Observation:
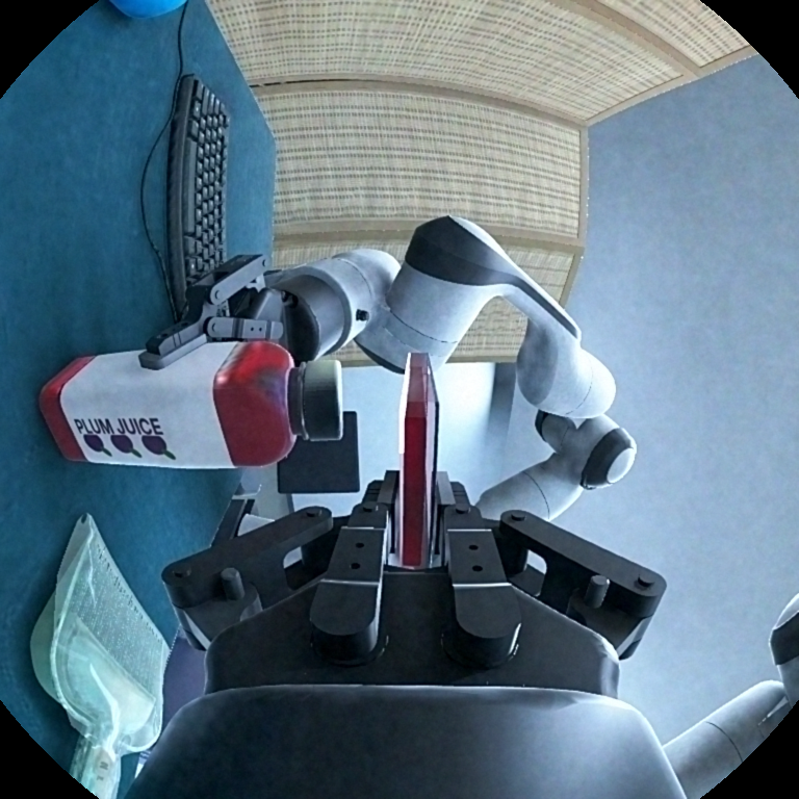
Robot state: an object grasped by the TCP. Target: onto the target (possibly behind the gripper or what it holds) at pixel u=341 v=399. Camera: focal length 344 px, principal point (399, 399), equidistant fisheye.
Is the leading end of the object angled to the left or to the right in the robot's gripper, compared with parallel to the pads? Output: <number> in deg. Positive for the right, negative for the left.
-89.7
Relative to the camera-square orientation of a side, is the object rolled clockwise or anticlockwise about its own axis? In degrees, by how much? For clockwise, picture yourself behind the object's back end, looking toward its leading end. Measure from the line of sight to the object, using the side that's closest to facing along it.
Anticlockwise, 23.1°
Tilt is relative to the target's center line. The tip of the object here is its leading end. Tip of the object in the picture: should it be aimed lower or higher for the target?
lower
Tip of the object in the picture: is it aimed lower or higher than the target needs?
higher
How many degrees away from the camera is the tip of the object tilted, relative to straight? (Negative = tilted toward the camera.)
10.7°
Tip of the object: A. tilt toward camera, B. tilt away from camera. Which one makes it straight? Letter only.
A
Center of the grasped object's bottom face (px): (405, 445)
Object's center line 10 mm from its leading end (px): (423, 445)
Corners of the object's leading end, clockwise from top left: (409, 352), (408, 463), (399, 585), (400, 402)
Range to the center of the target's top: 18.7 cm
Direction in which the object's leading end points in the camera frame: [-1.00, -0.02, 0.05]
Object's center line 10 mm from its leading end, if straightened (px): (423, 444)
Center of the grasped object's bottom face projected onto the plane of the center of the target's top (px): (342, 447)
